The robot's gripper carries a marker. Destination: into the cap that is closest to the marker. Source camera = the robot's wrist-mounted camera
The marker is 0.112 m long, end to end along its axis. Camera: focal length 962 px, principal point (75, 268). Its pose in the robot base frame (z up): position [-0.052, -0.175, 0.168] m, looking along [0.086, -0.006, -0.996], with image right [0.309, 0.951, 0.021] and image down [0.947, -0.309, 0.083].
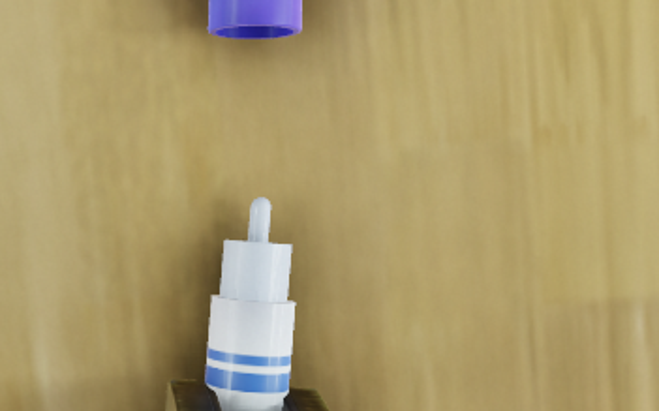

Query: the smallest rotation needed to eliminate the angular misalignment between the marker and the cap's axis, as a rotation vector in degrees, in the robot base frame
[1, 2, 3]
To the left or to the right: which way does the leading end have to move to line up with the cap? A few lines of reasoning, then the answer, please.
Leading end at (261, 197), cap at (254, 32)
Gap along the axis ≈ 26.9 mm
Pushed straight in, it lands at (267, 35)
Its miss has a component of 13.3 px to the right
Scale that way ≈ 6.15 px/mm
Offset = 13.3 / 6.15 = 2.2 mm
So: Left
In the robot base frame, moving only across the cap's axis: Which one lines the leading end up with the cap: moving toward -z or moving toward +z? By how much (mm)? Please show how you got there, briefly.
Move to the right ≈ -2.2 mm, along [0.32, 0.93, 0.20]
Move further from the camera ≈ -3.5 mm, along [0.07, 0.19, -0.98]
z: -2.2 × 0.2 + -3.5 × -0.98 = 3.0 mm
So: +z, 3.0 mm
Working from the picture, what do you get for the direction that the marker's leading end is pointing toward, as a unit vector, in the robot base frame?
[-0.93, 0.37, -0.03]
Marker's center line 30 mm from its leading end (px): (247, 372)
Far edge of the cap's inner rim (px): (254, 38)
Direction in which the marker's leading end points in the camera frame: [0.07, -1.00, -0.05]
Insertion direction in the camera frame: [0.02, -1.00, -0.08]
